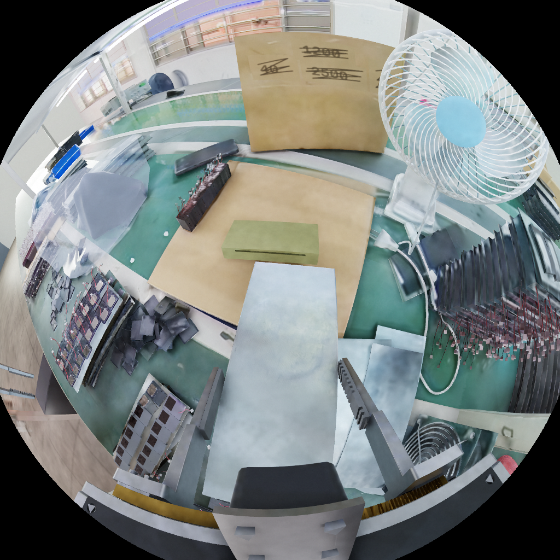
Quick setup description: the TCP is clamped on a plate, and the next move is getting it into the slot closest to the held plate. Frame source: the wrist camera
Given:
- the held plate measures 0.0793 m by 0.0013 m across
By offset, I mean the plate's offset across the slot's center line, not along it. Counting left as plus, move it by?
28.4 mm

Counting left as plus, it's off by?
-28.4 mm

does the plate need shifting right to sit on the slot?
no

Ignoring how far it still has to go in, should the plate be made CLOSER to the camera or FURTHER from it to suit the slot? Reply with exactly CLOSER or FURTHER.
FURTHER

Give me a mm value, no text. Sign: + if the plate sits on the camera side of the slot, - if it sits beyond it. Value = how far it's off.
14.7
